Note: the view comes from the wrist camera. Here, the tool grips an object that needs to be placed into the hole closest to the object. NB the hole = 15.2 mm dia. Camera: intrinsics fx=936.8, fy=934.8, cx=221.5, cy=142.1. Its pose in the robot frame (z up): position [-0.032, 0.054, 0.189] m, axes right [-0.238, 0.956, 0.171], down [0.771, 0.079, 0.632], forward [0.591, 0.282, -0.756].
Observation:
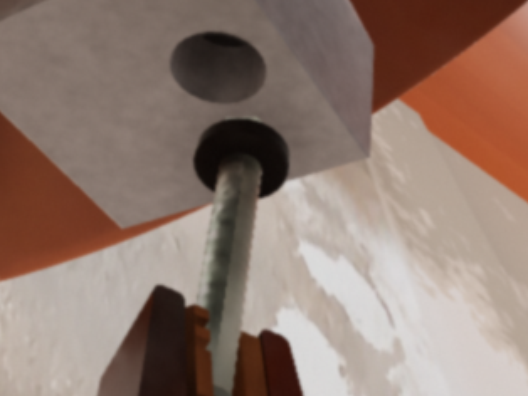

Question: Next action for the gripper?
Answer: Swing the object's back end 5.7 degrees away from the camera, pivoting on its leading end. Shift the object 6 mm left and 2 mm towards the camera. Then guide it straight in.

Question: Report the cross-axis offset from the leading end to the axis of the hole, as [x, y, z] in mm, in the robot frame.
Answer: [-1.1, -5.9, -1.3]

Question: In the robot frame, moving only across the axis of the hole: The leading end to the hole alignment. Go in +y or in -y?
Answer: -y

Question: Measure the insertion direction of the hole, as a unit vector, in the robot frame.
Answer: [-0.21, 0.25, -0.95]

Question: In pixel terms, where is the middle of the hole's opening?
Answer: (217, 69)

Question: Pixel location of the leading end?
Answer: (245, 136)

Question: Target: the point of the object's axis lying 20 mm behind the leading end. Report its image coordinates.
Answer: (230, 235)

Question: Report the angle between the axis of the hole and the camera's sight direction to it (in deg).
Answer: 44.0

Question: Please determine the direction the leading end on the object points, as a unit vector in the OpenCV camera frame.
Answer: [0.12, -0.67, 0.73]

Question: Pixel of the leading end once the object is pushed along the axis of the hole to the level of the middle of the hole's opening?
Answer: (253, 83)

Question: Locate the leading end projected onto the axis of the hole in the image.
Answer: (207, 121)
